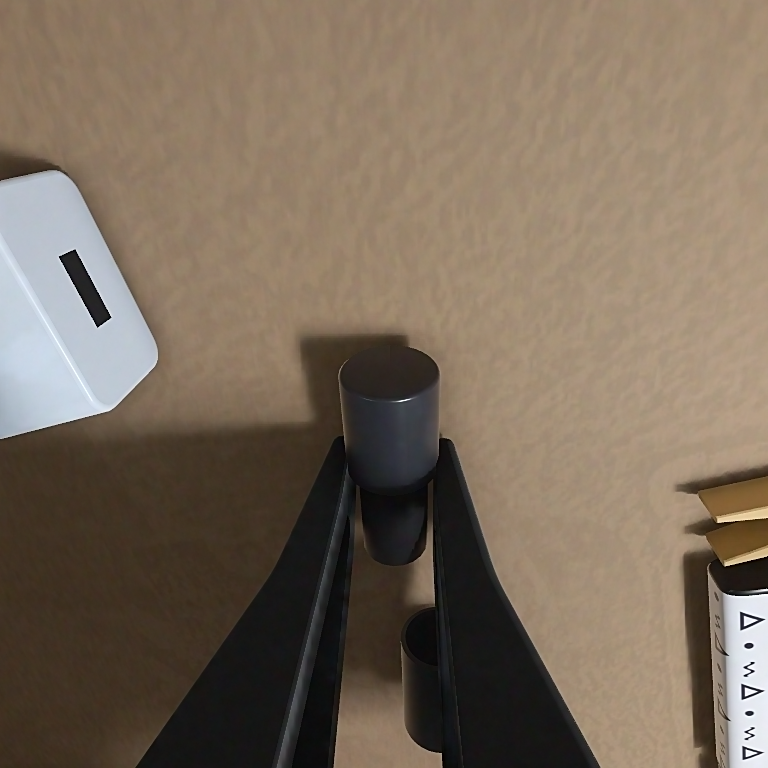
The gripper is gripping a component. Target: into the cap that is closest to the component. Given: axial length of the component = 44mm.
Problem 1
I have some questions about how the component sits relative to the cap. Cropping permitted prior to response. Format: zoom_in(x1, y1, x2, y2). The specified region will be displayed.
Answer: zoom_in(240, 240, 680, 680)
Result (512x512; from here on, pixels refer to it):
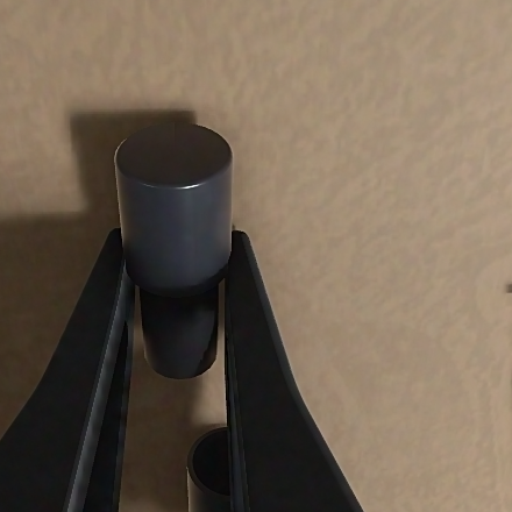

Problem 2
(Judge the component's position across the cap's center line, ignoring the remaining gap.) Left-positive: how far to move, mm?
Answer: -9 mm

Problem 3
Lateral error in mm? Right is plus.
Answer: -9 mm

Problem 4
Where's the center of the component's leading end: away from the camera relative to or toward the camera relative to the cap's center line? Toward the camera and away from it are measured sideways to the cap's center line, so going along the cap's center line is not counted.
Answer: Away

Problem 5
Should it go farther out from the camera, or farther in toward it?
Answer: Farther in toward the camera, 4 mm.

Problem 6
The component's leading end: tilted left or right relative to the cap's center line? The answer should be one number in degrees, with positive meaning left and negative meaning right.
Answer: +0.6

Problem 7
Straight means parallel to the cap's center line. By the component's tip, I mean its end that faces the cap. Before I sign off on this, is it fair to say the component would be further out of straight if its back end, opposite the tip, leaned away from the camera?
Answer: No

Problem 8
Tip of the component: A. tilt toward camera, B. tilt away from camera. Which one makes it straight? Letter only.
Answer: A
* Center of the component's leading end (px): (180, 349)
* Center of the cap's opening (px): (232, 461)
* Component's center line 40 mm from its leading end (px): (174, 171)
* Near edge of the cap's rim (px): (234, 496)
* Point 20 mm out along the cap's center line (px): (232, 384)
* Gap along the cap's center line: 25 mm
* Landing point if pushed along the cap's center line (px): (184, 446)
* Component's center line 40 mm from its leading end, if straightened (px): (172, 152)
